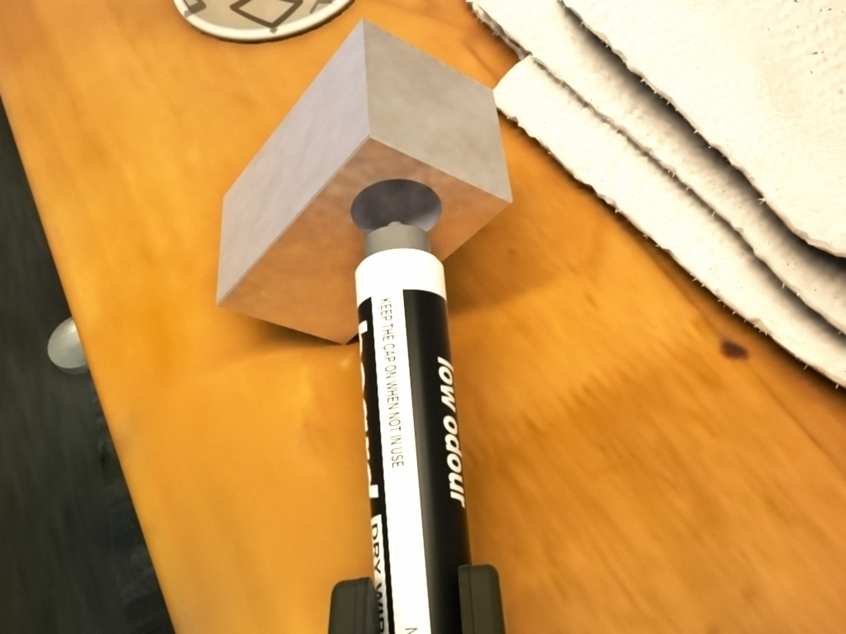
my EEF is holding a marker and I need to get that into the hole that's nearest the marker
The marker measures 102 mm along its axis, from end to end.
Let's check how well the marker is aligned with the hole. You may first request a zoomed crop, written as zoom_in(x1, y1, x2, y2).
zoom_in(130, 80, 610, 560)
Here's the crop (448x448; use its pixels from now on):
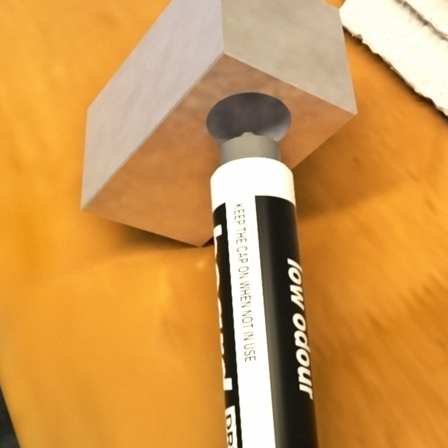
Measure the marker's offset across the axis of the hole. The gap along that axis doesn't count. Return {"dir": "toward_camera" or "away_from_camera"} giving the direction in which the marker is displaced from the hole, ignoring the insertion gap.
{"dir": "away_from_camera"}
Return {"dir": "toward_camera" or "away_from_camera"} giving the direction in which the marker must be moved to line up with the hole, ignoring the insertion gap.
{"dir": "toward_camera"}
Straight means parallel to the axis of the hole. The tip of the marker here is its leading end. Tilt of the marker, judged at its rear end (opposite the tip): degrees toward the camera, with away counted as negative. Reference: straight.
-10.6°
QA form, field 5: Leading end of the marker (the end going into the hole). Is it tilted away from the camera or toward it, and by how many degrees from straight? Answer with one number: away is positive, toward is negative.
-10.6°
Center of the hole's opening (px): [249, 122]
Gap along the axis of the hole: 0.4 mm
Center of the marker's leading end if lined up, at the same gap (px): [249, 123]
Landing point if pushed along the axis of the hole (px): [247, 131]
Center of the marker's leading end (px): [248, 132]
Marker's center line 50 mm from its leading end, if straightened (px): [263, 337]
